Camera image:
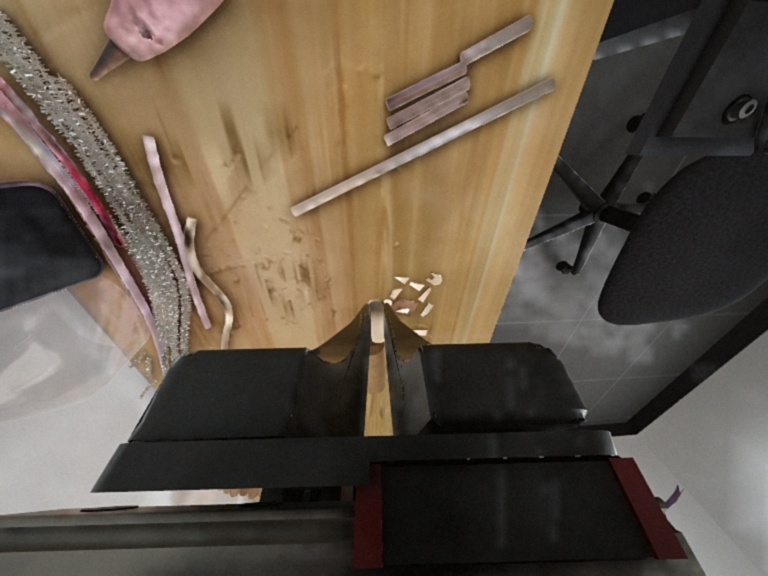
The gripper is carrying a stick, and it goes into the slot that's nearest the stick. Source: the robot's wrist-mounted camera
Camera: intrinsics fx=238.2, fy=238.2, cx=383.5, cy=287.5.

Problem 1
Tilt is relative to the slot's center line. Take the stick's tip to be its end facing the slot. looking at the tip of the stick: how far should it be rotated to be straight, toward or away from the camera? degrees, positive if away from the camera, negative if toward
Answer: -20°
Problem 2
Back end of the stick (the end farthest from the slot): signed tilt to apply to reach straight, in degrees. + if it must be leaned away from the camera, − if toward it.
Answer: 20°
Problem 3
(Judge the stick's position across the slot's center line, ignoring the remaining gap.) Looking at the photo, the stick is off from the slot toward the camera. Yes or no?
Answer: Yes
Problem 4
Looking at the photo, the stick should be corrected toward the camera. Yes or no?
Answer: No
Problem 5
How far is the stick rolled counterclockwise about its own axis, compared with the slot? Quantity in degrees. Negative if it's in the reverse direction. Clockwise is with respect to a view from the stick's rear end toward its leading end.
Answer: -3
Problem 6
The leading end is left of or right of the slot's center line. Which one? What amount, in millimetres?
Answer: Right, 6.4 mm
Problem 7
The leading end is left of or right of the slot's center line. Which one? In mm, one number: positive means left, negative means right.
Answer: -6.4
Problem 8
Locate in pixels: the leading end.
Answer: (378, 341)
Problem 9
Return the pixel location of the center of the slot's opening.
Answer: (370, 344)
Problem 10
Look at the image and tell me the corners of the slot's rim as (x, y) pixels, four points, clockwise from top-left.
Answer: (364, 343), (377, 343), (377, 345), (364, 346)
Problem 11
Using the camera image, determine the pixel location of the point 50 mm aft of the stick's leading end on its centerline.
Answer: (376, 308)
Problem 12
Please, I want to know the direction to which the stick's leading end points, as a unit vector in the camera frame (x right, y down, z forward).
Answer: [0.01, 0.59, 0.80]
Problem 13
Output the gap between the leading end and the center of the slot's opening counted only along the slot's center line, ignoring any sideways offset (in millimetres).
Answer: 10.2 mm
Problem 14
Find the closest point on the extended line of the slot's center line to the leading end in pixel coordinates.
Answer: (370, 336)
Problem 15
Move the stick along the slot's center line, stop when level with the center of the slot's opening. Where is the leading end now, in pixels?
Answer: (378, 350)
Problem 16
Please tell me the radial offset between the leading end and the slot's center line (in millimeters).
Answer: 9.5 mm
